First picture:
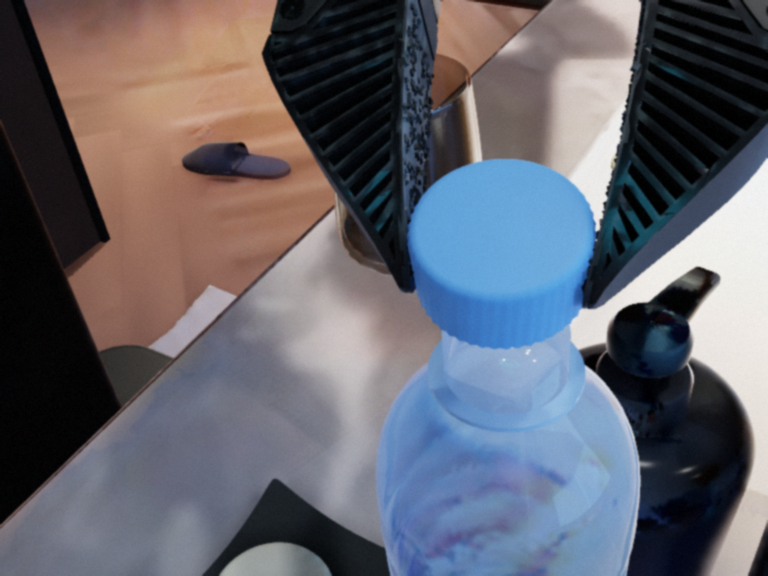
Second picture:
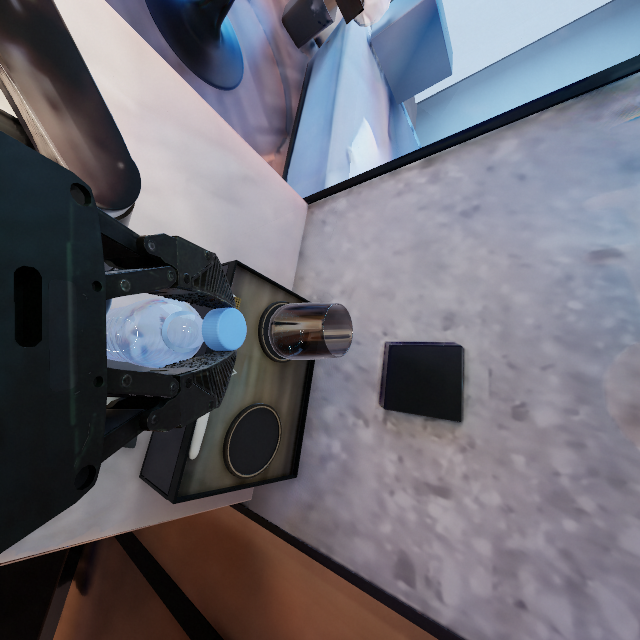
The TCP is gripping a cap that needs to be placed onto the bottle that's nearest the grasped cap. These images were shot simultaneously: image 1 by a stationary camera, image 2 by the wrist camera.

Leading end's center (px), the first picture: (502, 274)
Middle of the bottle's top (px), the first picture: (505, 331)
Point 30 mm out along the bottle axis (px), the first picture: (506, 205)
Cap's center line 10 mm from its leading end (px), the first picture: (500, 238)
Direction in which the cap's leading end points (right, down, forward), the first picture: [0.14, 0.58, 0.80]
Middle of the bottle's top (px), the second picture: (191, 331)
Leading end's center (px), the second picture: (218, 329)
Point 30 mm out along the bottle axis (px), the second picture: (213, 330)
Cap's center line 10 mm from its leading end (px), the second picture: (229, 329)
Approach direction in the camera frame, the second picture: [-0.79, 0.05, 0.61]
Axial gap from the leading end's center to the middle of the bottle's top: 21.6 mm
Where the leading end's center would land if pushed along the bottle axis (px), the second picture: (202, 330)
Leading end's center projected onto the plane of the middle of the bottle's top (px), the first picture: (502, 363)
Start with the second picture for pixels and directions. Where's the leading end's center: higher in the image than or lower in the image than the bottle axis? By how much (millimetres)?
Higher, 0.4 mm
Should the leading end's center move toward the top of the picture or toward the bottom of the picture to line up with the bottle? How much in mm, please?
Down, 0.4 mm
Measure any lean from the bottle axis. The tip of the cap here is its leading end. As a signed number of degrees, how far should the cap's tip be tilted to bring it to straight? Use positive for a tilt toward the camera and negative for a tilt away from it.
-15°
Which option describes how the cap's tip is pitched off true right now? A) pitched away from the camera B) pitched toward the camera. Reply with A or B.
B
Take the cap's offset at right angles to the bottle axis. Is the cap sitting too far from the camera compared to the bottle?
Yes
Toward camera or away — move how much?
8.8 mm toward the camera.
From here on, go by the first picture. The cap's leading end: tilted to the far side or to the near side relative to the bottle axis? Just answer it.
Far side
